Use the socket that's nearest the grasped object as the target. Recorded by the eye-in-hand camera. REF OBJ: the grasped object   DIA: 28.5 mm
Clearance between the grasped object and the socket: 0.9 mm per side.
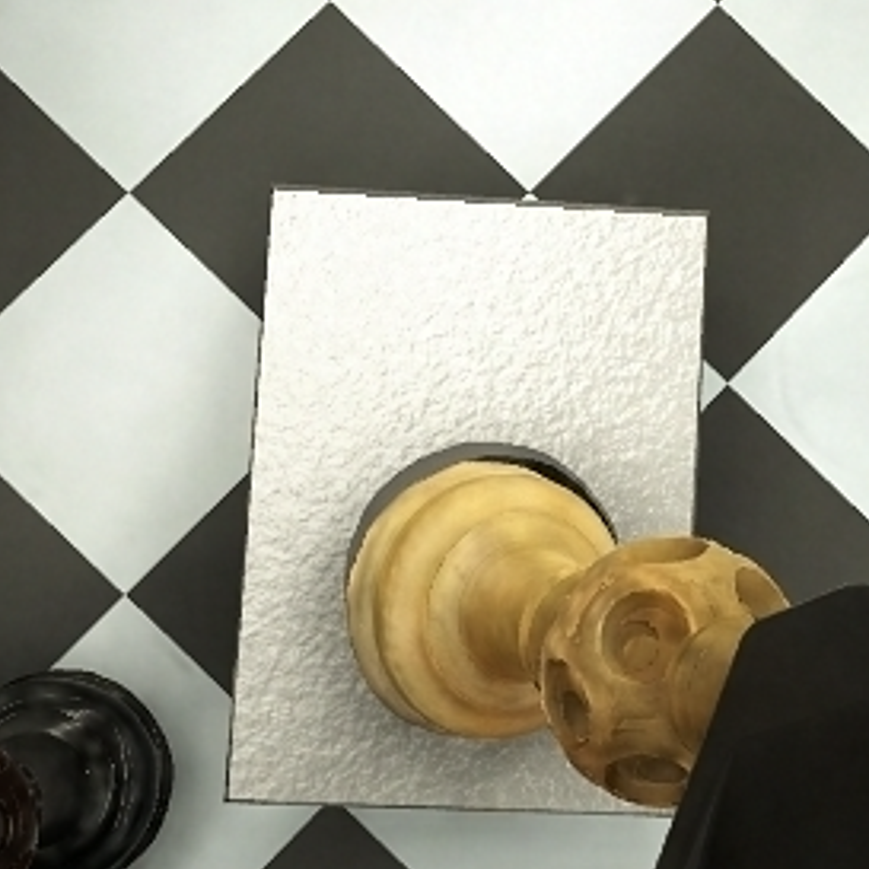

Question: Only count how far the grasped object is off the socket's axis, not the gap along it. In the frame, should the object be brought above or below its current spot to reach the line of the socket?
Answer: Above

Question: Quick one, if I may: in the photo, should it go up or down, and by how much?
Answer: Up, 1.7 mm

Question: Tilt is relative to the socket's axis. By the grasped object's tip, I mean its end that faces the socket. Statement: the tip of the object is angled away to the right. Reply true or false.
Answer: false

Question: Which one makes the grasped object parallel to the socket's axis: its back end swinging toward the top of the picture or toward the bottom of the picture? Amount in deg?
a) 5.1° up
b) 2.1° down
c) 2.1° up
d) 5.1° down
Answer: a

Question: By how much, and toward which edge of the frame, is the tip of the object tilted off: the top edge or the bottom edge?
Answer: 5.1° toward the top edge

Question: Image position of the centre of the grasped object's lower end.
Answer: (475,597)

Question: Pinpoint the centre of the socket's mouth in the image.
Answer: (483,579)

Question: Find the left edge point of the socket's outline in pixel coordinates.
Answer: (340,579)

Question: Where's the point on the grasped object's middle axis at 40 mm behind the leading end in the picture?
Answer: (662,657)

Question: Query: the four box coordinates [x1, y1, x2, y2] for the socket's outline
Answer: [345, 440, 622, 719]

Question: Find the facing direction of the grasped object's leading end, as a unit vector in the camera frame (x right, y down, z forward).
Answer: [-0.52, -0.01, 0.85]

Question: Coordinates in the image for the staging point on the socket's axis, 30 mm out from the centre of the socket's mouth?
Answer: (460,588)

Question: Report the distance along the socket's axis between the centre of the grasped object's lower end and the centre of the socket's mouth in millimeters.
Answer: Hard to tell when looking along the axis: probably 0 to 13 mm. A look from the side would help.

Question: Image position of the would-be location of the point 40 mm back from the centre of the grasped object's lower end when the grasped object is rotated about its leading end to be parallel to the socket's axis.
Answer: (438,617)

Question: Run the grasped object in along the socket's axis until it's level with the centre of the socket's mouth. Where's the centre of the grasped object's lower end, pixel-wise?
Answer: (480,594)
